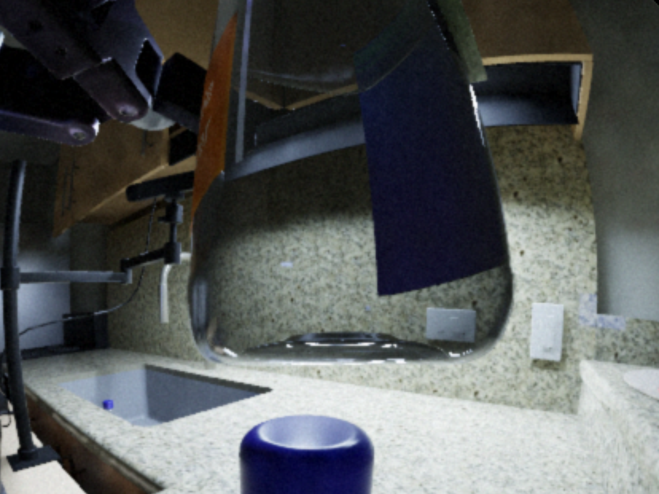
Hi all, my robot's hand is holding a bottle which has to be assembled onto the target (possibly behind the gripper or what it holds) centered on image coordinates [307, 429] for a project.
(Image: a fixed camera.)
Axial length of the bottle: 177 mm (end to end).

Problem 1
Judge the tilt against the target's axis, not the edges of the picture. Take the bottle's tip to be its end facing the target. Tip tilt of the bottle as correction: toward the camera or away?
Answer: As correction, the tip should be tilted 9° away from the camera.
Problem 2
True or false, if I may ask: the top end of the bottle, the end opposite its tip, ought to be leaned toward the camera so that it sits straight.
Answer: True
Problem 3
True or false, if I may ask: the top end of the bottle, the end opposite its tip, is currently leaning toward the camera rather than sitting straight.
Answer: False
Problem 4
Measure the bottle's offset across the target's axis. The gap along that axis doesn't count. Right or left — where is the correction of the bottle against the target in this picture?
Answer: Left
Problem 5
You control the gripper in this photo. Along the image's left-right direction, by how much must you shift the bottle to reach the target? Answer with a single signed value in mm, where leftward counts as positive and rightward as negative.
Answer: +7.0 mm
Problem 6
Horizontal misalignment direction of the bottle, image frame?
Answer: right
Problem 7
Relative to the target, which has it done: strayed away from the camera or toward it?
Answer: toward
